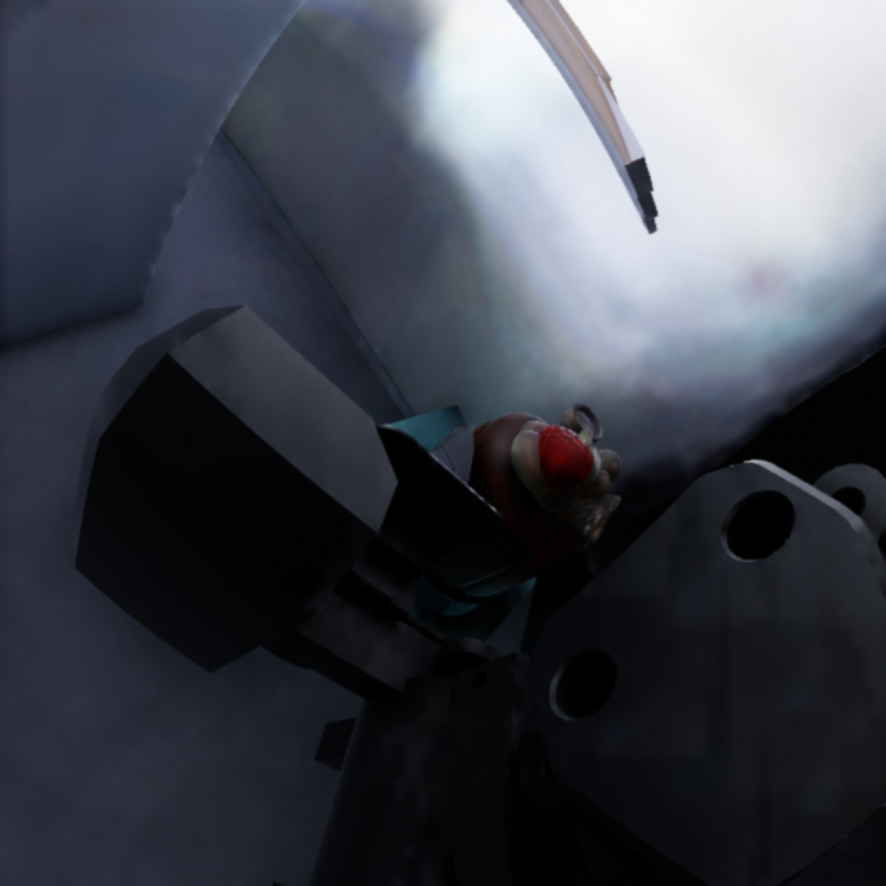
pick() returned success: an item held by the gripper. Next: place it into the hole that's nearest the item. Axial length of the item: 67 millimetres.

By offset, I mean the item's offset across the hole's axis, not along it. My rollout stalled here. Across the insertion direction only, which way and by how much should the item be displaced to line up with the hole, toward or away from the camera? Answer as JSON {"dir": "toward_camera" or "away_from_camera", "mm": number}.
{"dir": "toward_camera", "mm": 7.0}

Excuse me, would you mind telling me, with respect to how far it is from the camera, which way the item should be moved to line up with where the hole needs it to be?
Nearer the camera

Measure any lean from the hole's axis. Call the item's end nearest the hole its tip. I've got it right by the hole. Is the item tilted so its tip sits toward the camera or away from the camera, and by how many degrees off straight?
Tip away from the camera, 5°
